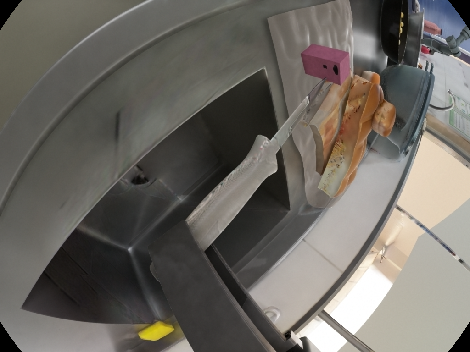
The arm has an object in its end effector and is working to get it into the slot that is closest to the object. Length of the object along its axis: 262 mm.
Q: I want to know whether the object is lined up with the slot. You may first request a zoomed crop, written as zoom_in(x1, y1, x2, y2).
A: zoom_in(270, 40, 370, 140)
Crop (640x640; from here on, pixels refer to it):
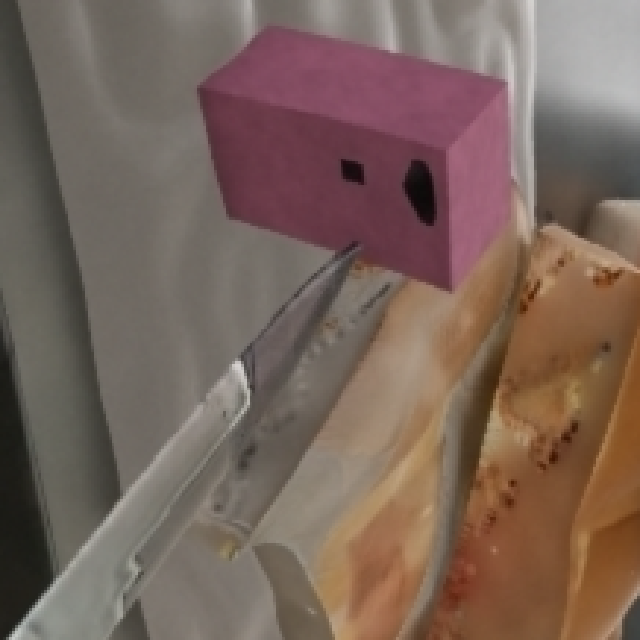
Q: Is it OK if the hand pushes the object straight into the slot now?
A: No. Tilt the object's tail end 15.0 degrees away from the viewer, pivoting on its leading end. Shift the object 0.0018 m to the right and 0.0045 m toward the viewer. Then guide it straight in.
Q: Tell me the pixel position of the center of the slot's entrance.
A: (419, 192)
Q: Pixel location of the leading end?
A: (358, 246)
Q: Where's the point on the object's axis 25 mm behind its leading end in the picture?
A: (314, 299)
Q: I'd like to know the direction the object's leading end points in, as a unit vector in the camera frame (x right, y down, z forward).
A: [0.62, -0.71, 0.32]
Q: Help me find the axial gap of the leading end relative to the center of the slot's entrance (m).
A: 0.0203
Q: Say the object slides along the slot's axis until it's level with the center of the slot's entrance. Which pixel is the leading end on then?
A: (402, 197)
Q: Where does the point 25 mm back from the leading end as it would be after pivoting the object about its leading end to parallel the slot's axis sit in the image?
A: (295, 316)
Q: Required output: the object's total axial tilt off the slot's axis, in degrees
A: 15.0
